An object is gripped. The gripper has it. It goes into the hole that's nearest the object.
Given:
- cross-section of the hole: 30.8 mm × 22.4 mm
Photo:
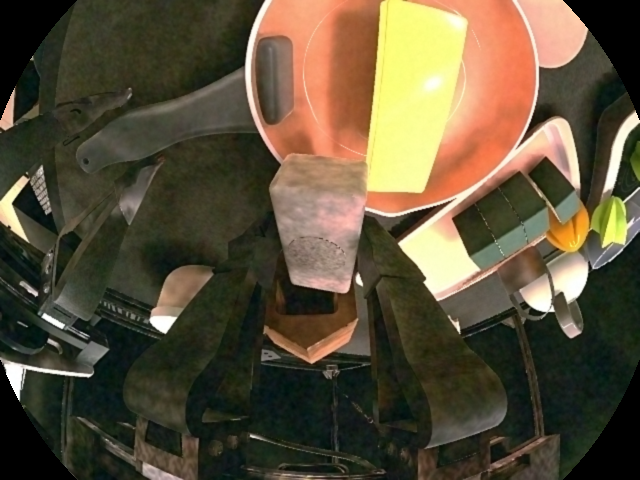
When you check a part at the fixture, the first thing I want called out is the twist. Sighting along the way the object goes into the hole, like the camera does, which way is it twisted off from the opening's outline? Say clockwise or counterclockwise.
clockwise
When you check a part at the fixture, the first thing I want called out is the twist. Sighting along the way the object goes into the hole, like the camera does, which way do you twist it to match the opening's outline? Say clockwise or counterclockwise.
counterclockwise
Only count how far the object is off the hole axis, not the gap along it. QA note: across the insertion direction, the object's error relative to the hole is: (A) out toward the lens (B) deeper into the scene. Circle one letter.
B
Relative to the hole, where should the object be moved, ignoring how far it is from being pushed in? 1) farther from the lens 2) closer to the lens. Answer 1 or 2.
2
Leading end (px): (322, 273)
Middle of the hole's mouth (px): (306, 294)
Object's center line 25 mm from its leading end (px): (322, 244)
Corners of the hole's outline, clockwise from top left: (277, 275), (335, 273), (338, 313), (275, 315)
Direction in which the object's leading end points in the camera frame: [0.01, 0.61, 0.79]
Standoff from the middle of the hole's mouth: 1 mm
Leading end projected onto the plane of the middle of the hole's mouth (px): (322, 273)
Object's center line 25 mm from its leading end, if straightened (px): (322, 244)
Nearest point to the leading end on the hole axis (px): (306, 293)
